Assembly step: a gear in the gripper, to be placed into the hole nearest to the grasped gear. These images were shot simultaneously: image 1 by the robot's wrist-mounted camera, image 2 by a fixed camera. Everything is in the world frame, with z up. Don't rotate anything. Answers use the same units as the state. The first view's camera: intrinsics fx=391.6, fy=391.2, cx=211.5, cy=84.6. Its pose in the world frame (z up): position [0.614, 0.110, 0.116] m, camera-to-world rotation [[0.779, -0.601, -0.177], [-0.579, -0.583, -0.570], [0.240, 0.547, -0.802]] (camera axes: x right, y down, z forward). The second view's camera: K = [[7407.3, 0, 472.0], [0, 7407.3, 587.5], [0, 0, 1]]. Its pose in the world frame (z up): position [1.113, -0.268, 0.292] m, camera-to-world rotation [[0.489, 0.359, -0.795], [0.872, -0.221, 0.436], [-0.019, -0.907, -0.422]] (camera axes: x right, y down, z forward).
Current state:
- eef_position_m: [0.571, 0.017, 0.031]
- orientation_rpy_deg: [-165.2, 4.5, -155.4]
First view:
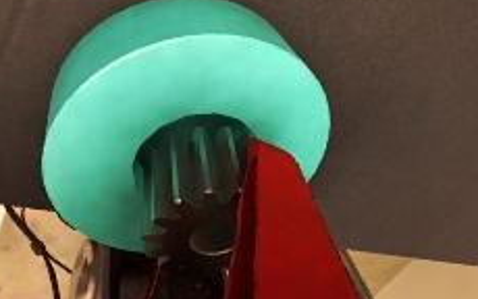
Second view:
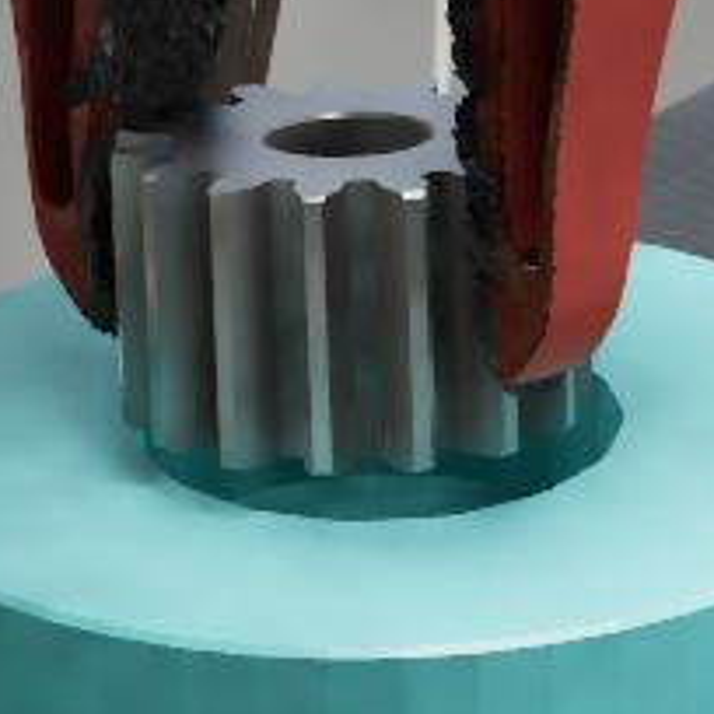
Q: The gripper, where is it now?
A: [0.571, 0.017, 0.031]
